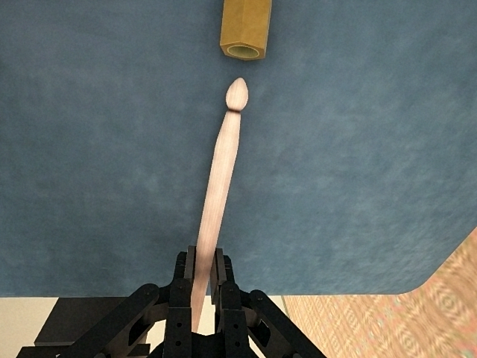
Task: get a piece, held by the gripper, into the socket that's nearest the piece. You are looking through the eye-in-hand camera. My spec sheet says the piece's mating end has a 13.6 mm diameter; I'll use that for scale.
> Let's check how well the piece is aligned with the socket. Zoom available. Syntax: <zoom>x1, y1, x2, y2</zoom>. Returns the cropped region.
<zoom>170, 10, 330, 170</zoom>
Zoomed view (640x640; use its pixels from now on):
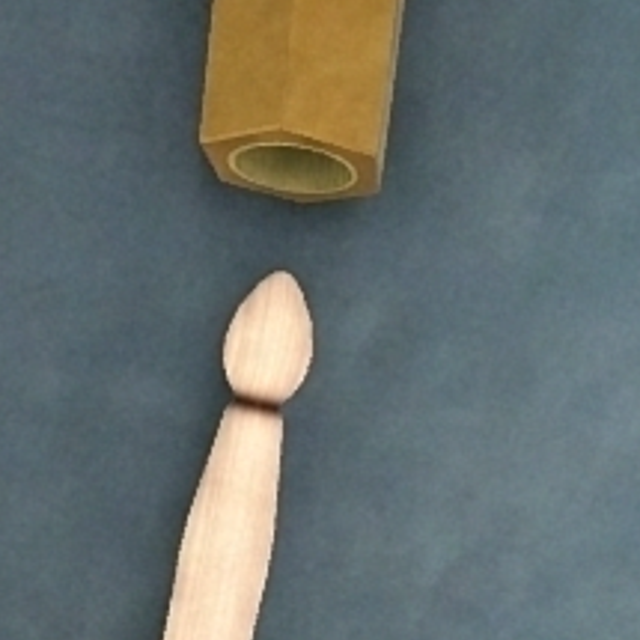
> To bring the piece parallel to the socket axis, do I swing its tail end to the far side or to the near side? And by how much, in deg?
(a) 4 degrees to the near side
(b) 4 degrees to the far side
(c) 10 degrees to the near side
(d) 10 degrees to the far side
c
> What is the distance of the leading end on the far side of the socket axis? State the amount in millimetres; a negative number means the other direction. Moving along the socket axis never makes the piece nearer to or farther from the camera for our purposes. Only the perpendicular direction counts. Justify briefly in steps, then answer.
Leading end at (284, 271), socket at (292, 169)
Gap along the axis ≈ 16.9 mm
Pushed straight in, it lands at (298, 151)
Its miss has a component of 18.6 px to the near side
Scale that way ≈ 2.46 px/mm
Offset = 18.6 / 2.46 = 7.6 mm
Answer: -7.6
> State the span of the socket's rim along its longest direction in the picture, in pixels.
118 px
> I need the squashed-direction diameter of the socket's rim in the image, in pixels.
43 px
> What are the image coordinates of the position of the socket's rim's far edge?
(290, 190)
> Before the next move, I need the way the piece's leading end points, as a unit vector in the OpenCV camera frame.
[0.21, -0.92, -0.33]
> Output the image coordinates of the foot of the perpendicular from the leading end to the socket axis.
(279, 282)
